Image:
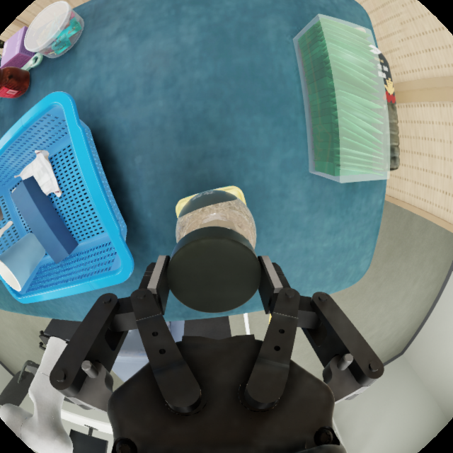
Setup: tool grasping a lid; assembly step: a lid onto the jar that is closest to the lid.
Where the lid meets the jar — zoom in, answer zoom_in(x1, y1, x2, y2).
zoom_in(150, 180, 300, 330)
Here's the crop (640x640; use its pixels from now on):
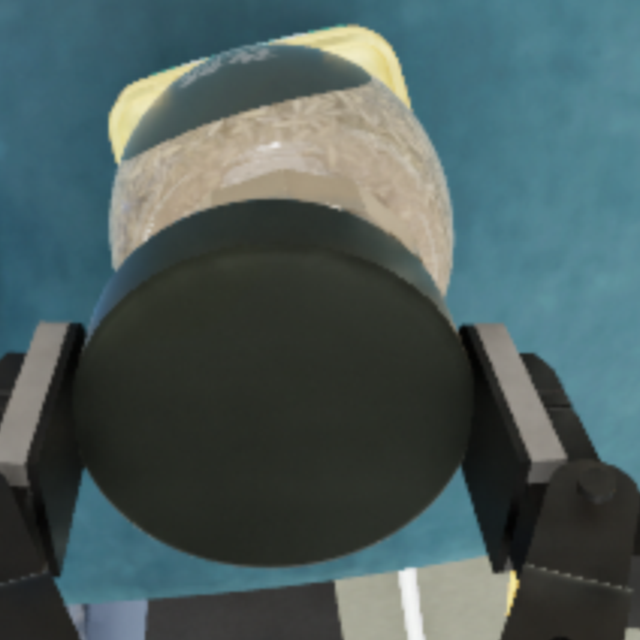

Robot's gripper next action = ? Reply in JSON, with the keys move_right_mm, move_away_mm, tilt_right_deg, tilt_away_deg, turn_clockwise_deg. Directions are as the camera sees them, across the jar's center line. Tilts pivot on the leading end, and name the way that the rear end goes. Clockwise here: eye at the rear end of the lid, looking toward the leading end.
{"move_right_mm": 5.1, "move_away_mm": 5.3, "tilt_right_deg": 1, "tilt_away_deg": -1, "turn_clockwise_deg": 0}
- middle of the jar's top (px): [295, 334]
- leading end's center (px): [271, 363]
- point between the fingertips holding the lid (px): [272, 376]
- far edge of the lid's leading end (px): [288, 497]
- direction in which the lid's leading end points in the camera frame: [-0.08, -0.39, 0.92]
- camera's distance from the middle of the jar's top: 16.9 cm
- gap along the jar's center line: 17.8 mm
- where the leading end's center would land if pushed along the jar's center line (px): [266, 313]
